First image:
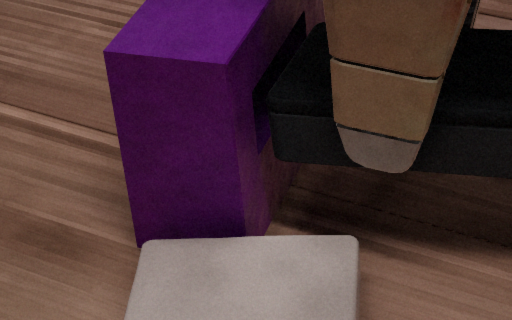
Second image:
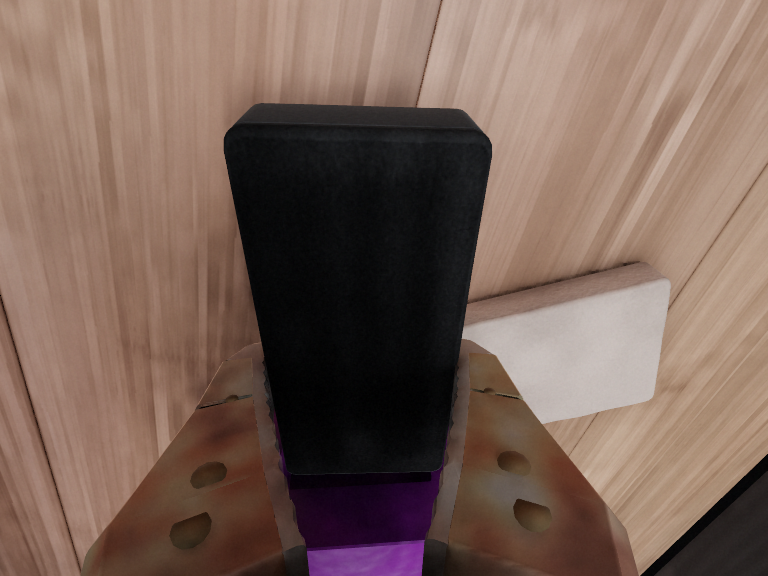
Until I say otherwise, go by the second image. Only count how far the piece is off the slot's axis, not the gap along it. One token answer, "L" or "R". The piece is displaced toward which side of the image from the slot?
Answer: R

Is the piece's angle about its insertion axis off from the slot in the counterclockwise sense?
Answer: No.

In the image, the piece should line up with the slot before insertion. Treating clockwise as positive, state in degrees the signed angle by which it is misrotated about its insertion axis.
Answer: +2°

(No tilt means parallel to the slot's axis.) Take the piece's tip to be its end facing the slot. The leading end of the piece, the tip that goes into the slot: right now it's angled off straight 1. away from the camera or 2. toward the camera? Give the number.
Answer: 1
